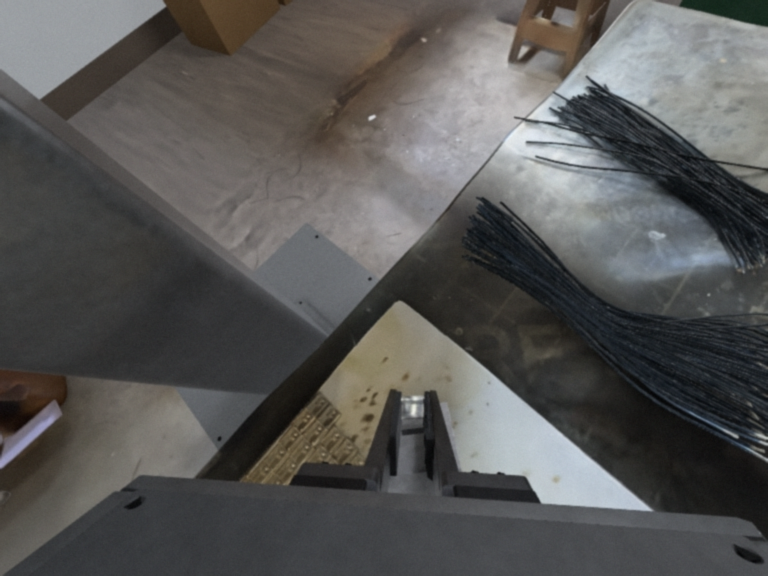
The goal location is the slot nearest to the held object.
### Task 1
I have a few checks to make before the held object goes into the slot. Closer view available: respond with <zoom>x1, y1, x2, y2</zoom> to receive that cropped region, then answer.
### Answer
<zoom>370, 370, 470, 470</zoom>
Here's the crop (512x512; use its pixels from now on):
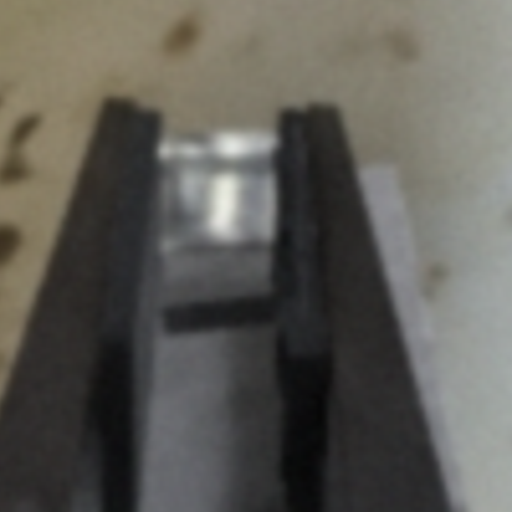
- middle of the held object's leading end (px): [220, 246]
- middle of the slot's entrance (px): [234, 312]
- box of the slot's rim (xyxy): [158, 288, 310, 337]
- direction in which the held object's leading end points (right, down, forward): [0.01, 1.00, 0.09]
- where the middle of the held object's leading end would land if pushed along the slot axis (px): [233, 312]
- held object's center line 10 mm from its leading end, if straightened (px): [204, 162]
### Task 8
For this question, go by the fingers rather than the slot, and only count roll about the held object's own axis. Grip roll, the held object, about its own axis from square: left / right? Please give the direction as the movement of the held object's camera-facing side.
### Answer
right
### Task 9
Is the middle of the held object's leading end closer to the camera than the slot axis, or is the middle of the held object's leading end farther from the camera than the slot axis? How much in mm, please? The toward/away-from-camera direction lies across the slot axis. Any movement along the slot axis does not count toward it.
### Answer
0.1 mm farther
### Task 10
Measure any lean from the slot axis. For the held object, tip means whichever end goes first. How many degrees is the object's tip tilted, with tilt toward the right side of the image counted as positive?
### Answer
-10°
